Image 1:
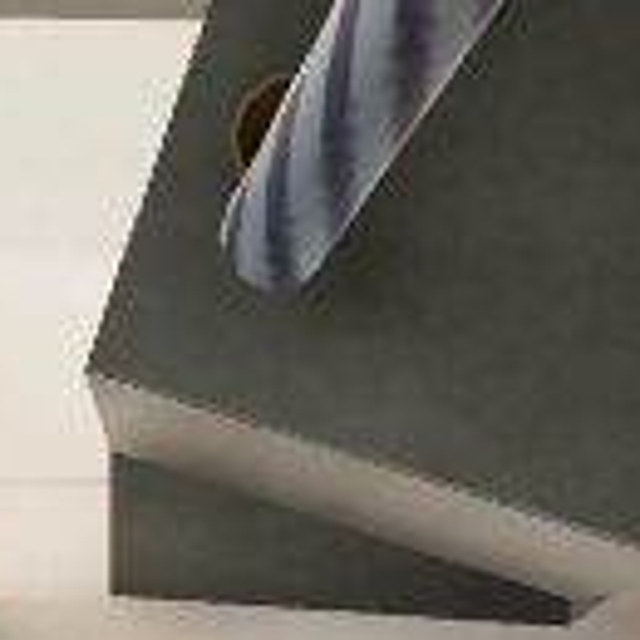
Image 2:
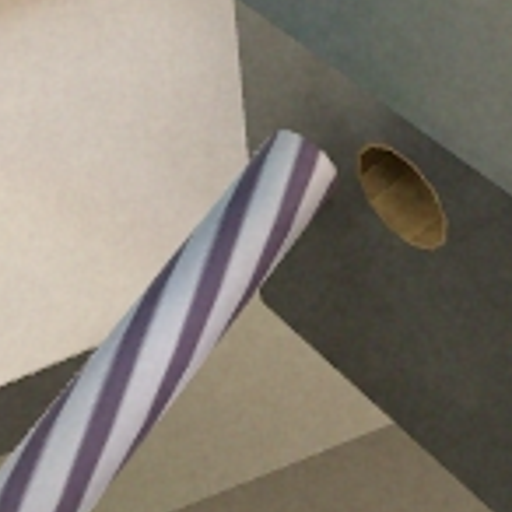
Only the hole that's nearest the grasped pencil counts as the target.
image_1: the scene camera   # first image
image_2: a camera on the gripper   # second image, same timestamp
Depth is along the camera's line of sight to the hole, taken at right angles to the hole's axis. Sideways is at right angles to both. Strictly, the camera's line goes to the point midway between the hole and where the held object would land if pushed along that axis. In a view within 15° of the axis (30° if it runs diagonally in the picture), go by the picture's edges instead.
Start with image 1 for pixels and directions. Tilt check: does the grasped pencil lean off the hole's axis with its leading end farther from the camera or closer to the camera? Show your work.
Leading end at [270, 242]
30 mm back along its center line: [402, 24]
If it were straight, that would be at [299, 106]
The difference has a component of 108.1 px farther from the camera
At about 17.58 px/mm, that's 108.1 / 17.58 = 6.1 mm
Its rear end leans asin(6.1 / 30) = 12° that way, so its leading end points closer to the camera
=> closer
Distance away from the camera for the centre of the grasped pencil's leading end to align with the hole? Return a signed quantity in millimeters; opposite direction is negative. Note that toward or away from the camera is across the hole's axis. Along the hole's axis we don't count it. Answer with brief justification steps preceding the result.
Image 1: leading end at [270, 242], hole at [304, 139]
Image 2: leading end at [305, 157], hole at [400, 196]
Let g be the gap along the axis, d the offset away from image 1's camera, and s the offset to the right in image 1
s ≈ -0.8 mm
In image 1 it looks -7.6 mm out along the axis: 0.31 g + 0.95 d + 0.01 s = -7.6
In image 2 it looks 4.6 mm out along the axis: 0.88 g - 0.27 d + 0.39 s = 4.6
Solving: g = 2.8 mm, d = -8.9 mm
=> +8.9
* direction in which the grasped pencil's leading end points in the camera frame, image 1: [-0.19, 0.34, 0.92]
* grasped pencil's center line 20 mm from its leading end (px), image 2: [168, 332]
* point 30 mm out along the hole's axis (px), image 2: [120, 410]
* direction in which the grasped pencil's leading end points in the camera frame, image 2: [0.58, -0.68, 0.45]
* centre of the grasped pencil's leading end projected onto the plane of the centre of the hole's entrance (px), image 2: [327, 141]
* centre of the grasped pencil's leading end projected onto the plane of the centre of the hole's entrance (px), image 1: [268, 252]
